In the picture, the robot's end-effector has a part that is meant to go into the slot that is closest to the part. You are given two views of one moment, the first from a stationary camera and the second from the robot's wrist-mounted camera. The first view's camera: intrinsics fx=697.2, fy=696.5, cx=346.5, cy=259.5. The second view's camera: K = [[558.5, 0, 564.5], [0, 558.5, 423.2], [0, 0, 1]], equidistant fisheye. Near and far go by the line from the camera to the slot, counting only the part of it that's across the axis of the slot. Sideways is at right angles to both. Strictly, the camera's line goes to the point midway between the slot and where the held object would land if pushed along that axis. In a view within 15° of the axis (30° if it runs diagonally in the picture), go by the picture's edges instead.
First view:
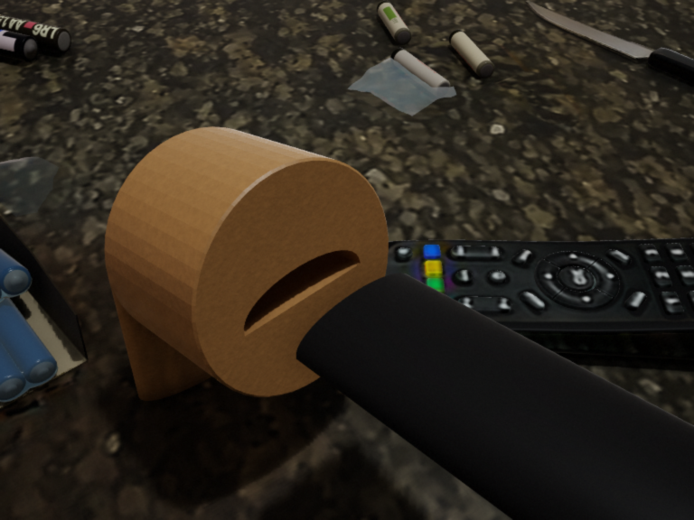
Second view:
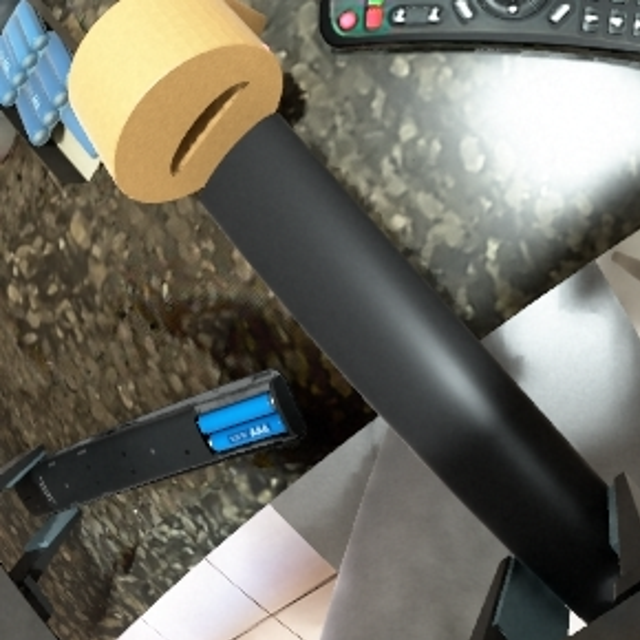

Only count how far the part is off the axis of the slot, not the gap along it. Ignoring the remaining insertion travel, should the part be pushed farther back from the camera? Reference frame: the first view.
No.
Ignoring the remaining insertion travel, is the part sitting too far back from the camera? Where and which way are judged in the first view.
Yes.
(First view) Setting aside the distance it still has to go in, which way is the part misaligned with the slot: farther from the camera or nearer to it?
Farther
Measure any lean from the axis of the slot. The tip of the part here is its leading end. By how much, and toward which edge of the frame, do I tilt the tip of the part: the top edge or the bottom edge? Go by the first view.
4° toward the bottom edge
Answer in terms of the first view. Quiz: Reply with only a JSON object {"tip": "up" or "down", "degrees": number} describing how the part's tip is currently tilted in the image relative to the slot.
{"tip": "up", "degrees": 4}
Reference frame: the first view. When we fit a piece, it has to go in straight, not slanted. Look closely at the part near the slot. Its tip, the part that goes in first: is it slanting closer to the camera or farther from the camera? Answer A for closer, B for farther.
A
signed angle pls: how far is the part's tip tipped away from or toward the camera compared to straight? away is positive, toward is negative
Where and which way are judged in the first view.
-2°
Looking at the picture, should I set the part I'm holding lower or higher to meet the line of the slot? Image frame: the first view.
lower
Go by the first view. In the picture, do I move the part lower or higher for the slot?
Move it lower in the picture.
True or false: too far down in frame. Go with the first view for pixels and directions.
False
